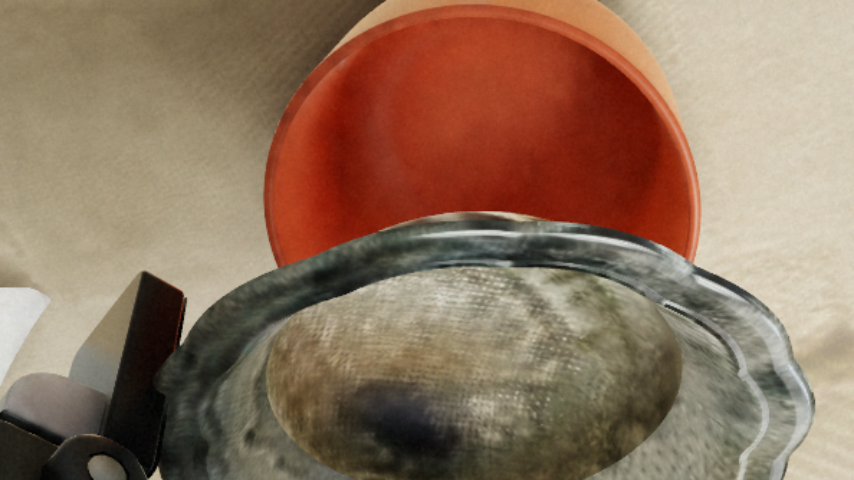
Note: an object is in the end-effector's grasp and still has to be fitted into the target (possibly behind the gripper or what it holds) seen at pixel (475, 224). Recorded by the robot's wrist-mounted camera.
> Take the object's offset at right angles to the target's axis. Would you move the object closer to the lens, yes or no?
Yes
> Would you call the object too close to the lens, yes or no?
No
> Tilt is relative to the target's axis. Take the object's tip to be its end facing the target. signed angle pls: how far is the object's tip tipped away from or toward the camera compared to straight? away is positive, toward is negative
-16°
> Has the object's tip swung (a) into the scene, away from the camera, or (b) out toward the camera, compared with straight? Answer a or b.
b
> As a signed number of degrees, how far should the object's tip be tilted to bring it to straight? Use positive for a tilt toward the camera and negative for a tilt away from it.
-16°
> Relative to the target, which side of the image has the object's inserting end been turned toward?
Left
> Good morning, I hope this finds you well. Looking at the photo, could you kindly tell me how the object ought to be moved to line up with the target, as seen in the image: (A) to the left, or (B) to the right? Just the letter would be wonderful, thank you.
A
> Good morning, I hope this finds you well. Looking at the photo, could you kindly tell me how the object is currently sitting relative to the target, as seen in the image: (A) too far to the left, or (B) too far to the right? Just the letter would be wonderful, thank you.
B
